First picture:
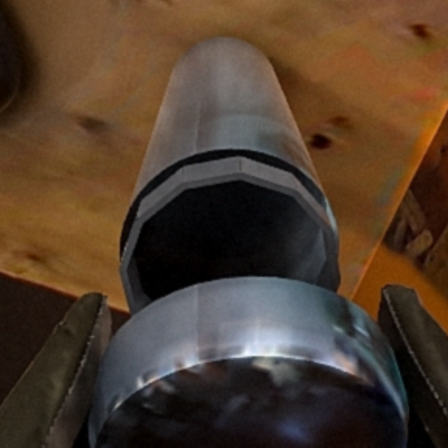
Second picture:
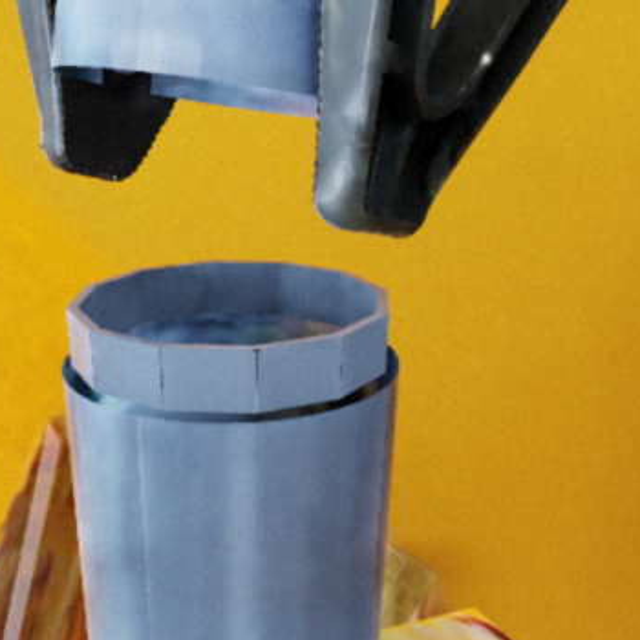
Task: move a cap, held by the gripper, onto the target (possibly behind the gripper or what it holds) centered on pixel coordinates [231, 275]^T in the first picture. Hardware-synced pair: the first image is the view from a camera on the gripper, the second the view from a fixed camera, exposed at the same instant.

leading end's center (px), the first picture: [247, 386]
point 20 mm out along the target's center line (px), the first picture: [234, 349]
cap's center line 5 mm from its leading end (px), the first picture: [248, 418]
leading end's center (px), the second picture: [236, 99]
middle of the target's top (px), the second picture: [229, 298]
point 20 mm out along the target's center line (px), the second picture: [227, 135]
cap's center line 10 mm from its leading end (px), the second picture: [249, 8]
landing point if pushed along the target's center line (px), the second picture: [238, 290]
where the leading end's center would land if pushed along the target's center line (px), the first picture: [240, 291]
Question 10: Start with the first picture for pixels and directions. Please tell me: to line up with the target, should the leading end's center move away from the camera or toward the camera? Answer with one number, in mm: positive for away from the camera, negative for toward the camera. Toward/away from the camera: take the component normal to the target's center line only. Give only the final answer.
-4
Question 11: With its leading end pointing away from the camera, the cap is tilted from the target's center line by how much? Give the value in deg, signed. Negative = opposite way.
-13
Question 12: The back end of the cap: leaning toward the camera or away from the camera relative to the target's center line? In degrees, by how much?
away, 13 deg
